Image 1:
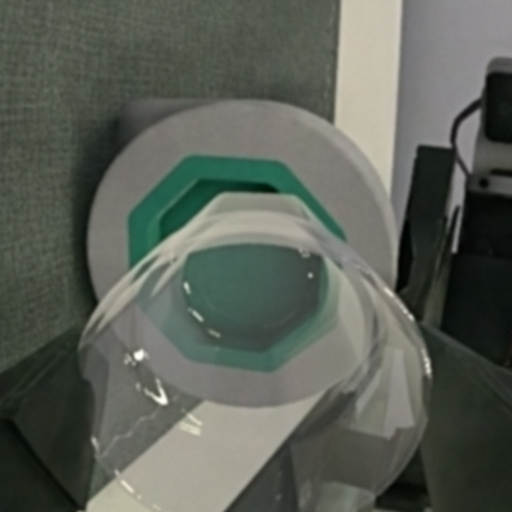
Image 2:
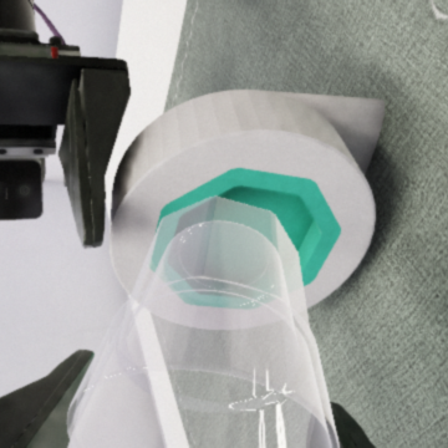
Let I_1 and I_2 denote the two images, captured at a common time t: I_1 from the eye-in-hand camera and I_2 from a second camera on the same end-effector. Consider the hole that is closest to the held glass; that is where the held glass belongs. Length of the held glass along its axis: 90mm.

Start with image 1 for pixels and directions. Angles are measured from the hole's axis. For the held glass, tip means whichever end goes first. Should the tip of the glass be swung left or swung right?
It should be swung right.
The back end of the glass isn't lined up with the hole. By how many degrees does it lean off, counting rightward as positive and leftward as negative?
+12.9°
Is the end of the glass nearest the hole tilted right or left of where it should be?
left
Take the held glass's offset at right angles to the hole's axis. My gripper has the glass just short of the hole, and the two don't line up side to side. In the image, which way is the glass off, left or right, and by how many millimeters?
Right, 11 mm
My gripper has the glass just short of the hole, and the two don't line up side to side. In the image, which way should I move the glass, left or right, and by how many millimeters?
Left, 11 mm
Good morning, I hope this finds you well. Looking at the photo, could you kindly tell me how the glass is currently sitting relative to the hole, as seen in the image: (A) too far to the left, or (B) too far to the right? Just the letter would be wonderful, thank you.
B
